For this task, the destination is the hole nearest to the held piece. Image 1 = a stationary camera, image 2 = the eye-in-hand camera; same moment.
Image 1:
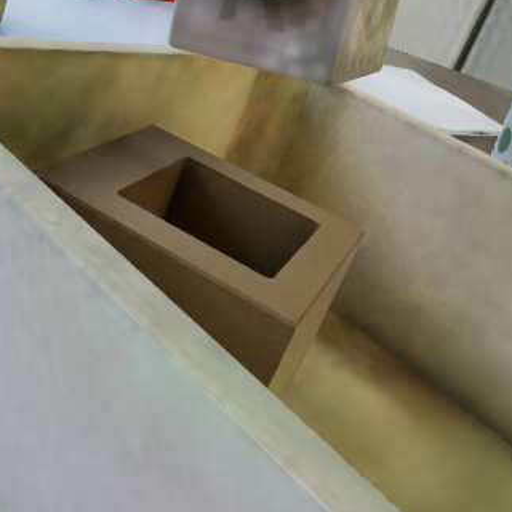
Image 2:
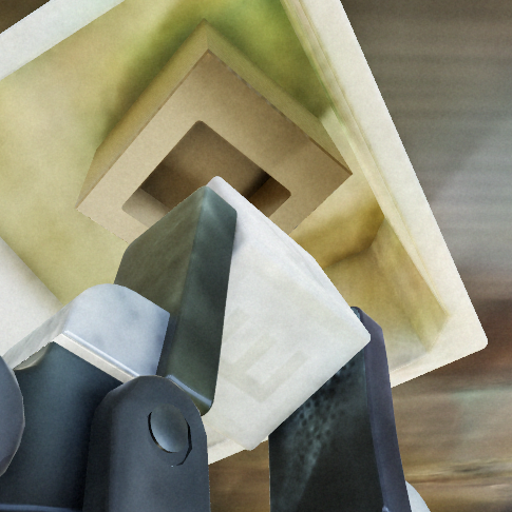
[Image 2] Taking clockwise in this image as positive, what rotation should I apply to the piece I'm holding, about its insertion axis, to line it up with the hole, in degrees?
-4°

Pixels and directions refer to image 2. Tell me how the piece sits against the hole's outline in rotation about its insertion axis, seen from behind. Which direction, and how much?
Clockwise, 4 degrees

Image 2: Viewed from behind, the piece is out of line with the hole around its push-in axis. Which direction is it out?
Clockwise

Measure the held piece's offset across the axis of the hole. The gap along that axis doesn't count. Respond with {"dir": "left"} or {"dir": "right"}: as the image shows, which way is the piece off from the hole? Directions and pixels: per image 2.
{"dir": "right"}

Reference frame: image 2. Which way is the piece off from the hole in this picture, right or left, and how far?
Right, 2 mm

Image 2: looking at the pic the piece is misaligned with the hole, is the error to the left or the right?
to the right

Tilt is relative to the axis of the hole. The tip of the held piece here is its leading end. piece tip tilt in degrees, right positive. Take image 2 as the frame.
-8

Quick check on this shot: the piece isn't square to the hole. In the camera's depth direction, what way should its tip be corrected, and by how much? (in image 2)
Toward the camera, 6°
